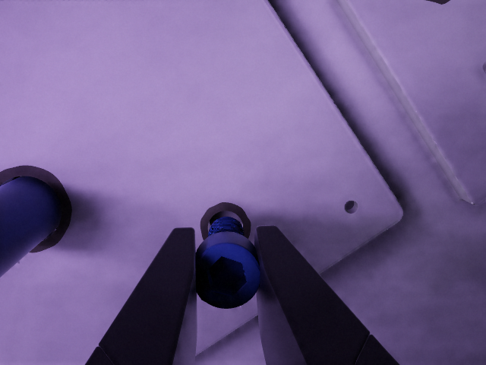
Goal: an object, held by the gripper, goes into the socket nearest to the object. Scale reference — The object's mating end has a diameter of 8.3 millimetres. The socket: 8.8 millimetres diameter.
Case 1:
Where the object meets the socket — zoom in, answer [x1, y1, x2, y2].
[160, 170, 270, 280]
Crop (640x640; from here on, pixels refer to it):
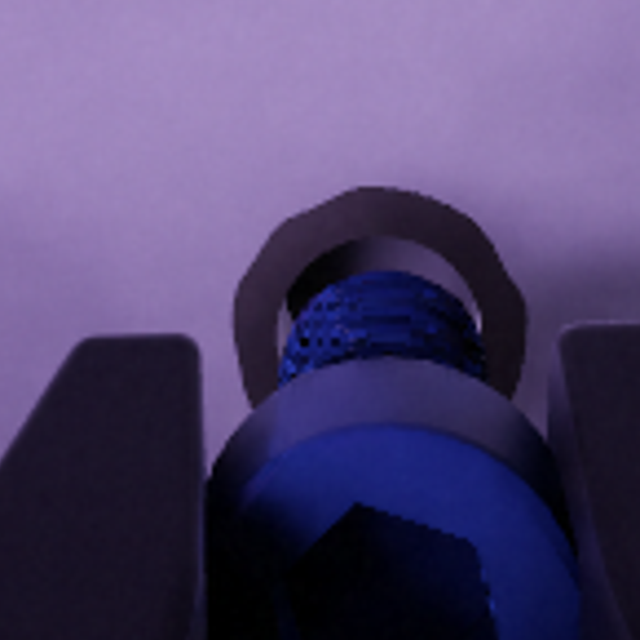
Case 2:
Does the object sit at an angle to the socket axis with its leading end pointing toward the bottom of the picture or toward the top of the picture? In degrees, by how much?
1° down
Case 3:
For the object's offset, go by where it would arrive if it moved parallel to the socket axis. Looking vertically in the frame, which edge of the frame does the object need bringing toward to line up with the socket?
The bottom edge
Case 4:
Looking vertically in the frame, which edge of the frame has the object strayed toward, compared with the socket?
The top edge
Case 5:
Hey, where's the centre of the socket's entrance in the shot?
(379, 336)
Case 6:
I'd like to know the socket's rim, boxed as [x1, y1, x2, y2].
[278, 236, 481, 435]
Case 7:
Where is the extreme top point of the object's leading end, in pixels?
(383, 263)
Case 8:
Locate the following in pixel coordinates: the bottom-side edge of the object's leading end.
(384, 465)
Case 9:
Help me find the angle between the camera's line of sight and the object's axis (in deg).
15
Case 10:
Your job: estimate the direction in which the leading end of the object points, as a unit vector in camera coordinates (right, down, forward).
[-0.03, -0.17, 0.98]
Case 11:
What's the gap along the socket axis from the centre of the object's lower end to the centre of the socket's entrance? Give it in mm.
10.4 mm
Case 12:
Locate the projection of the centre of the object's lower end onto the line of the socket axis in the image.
(379, 405)
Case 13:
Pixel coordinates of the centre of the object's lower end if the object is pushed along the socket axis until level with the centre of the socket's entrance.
(383, 298)
